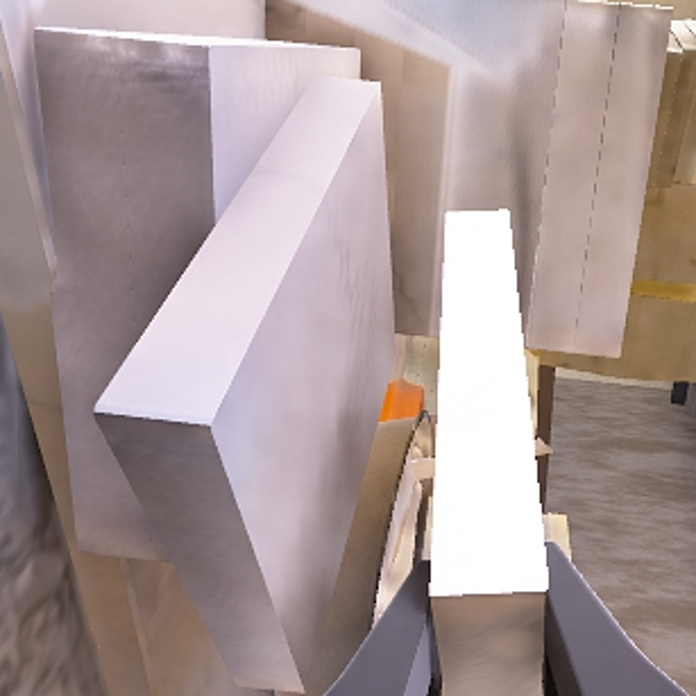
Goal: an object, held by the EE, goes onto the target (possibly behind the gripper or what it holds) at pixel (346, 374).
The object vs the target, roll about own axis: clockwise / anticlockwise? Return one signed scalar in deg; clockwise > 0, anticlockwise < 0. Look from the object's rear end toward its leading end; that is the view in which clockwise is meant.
6
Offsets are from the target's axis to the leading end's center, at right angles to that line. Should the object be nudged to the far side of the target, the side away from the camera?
No
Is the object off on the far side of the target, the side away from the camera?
Yes
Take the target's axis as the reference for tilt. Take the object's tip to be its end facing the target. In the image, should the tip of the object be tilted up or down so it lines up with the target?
up
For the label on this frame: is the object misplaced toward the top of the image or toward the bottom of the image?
Bottom
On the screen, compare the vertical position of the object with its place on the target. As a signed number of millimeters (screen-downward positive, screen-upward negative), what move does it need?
-24 mm
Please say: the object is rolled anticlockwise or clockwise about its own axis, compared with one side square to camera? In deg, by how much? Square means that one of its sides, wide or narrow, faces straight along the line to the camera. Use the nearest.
Clockwise, 35°
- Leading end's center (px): [456, 501]
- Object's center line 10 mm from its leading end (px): [500, 499]
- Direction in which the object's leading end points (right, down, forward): [-1.00, 0.04, 0.01]
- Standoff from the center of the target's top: 27 mm
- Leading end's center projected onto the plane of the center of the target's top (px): [336, 486]
